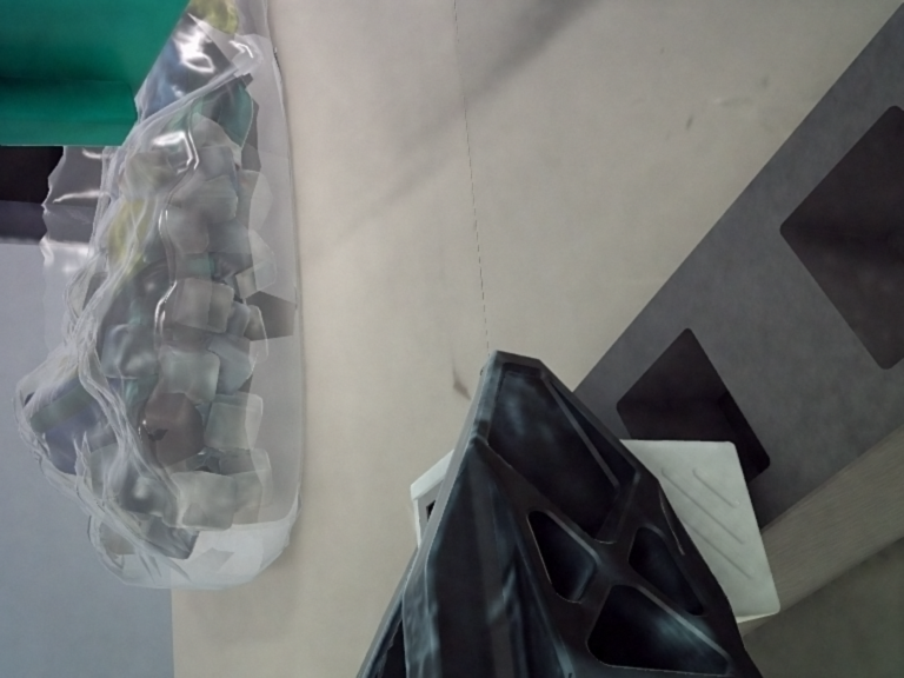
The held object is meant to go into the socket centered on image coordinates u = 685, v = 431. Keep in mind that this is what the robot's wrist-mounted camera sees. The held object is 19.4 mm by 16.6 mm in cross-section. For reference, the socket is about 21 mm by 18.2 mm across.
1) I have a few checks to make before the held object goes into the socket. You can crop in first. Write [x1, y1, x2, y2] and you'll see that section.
[374, 148, 904, 678]
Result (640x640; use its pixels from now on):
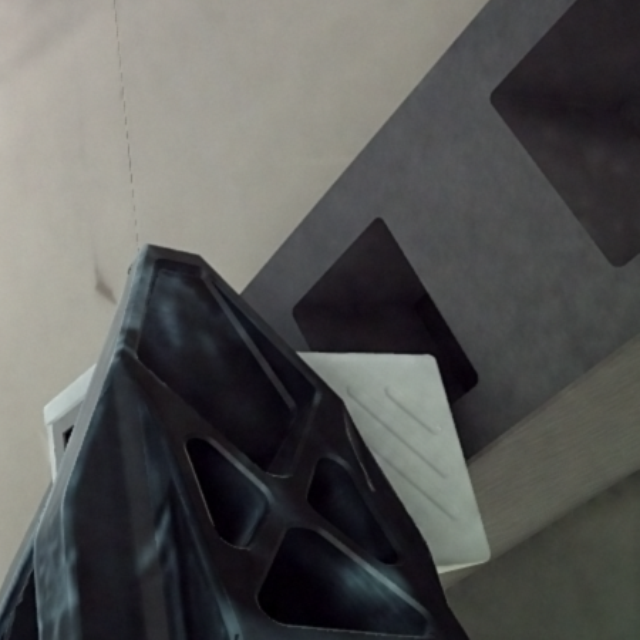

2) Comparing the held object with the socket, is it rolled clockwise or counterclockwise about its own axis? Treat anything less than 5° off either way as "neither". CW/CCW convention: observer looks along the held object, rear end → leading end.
Clockwise

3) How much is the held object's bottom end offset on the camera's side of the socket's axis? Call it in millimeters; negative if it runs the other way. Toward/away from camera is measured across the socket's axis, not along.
+5.3

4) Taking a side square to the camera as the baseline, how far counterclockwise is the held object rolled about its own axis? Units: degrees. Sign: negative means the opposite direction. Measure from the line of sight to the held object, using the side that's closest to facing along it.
+12.1

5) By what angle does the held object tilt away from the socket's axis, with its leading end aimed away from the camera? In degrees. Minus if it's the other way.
-5.7

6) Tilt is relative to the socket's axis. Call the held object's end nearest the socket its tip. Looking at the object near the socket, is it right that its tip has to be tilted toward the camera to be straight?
No

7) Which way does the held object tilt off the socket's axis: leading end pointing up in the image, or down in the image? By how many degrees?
Down, 4.8°

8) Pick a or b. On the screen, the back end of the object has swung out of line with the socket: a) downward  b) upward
b

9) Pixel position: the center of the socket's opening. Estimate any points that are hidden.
(375, 342)

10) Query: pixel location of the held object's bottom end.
(408, 473)

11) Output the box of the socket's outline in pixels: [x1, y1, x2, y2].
[290, 213, 481, 469]

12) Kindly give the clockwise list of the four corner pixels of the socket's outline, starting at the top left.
(379, 213), (481, 380), (371, 469), (290, 310)

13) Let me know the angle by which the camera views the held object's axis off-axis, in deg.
48.9°

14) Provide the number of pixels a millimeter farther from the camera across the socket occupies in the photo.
6.9

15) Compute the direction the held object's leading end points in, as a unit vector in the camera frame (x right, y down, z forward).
[0.91, 0.06, 0.41]

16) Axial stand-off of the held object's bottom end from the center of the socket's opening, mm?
4.0 mm

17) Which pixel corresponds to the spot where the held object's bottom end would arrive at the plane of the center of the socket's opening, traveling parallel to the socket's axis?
(436, 469)

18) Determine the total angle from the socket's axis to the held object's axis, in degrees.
7.5°
